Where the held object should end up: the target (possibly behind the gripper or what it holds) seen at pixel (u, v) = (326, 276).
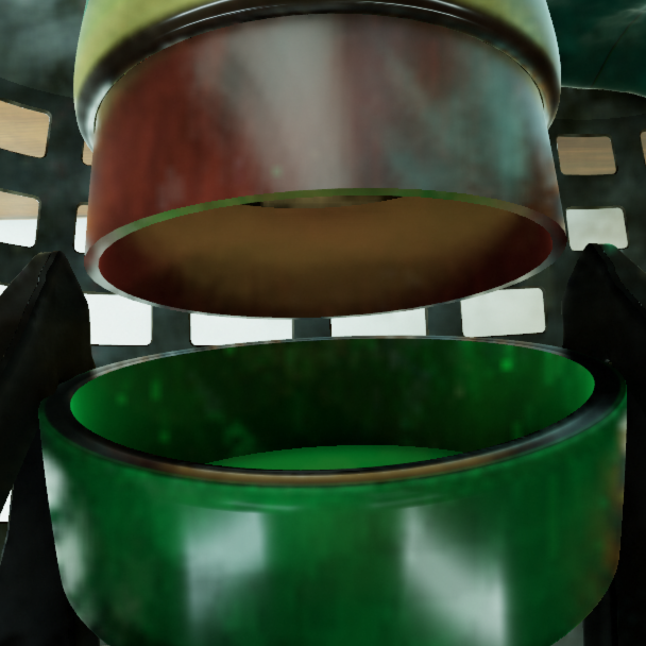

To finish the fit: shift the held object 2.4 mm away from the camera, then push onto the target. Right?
No. Tilt the held object's tail end 18° toward the camera, pivoting on its leading end. Then make that move, and push it straight on.
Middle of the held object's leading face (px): (331, 380)
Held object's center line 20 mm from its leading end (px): (338, 534)
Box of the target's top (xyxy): [83, 187, 566, 319]
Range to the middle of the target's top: 8.3 cm
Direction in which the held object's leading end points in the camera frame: [-0.04, -1.00, 0.05]
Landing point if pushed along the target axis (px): (326, 271)
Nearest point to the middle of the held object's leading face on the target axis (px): (332, 382)
